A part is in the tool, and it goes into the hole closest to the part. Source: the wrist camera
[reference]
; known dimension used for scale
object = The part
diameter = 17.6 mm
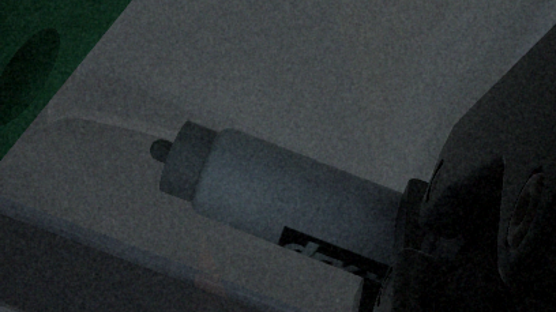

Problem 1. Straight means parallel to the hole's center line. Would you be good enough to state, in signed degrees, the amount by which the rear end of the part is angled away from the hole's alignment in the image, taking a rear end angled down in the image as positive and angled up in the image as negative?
-8.0°

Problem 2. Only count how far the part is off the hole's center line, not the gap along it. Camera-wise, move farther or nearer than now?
Nearer

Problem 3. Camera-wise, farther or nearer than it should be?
Farther
